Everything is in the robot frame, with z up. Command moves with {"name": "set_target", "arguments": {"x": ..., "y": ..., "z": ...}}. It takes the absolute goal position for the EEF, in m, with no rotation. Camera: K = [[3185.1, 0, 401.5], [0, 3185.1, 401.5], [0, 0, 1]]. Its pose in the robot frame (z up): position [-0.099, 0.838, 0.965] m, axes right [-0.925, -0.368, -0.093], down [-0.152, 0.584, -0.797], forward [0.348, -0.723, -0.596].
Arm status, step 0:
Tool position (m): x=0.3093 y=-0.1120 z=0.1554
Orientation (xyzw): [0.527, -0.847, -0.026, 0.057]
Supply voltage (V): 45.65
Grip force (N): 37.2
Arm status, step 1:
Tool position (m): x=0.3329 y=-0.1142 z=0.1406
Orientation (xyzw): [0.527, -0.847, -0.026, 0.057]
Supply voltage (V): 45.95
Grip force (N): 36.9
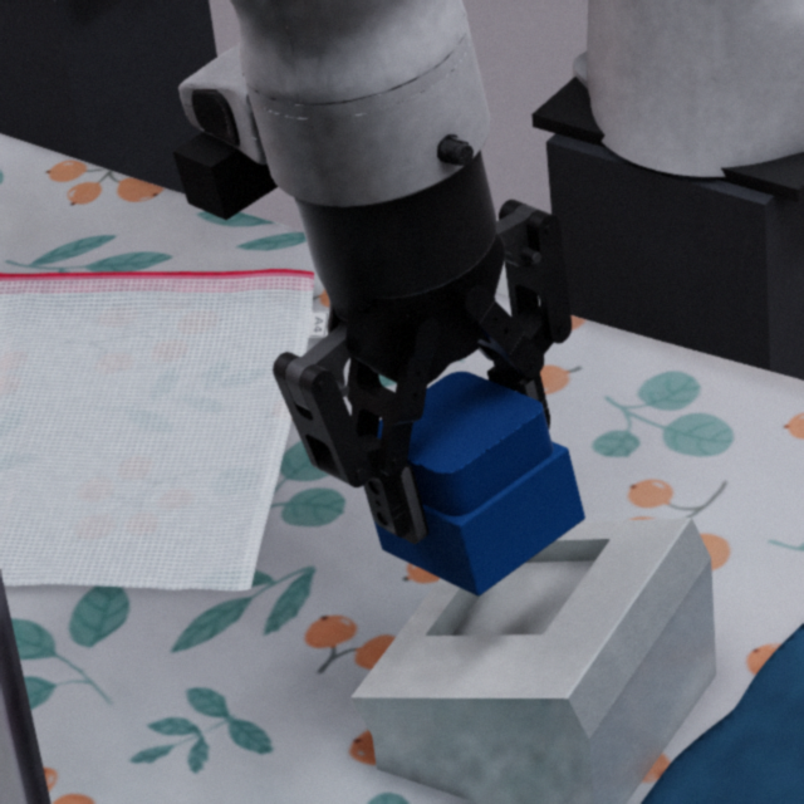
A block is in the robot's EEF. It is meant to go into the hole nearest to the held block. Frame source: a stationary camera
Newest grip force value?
36.9 N

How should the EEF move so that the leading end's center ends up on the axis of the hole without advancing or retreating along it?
{"name": "set_target", "arguments": {"x": 0.3396, "y": -0.1284, "z": 0.1381}}

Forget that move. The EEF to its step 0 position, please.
{"name": "set_target", "arguments": {"x": 0.3093, "y": -0.1120, "z": 0.1554}}
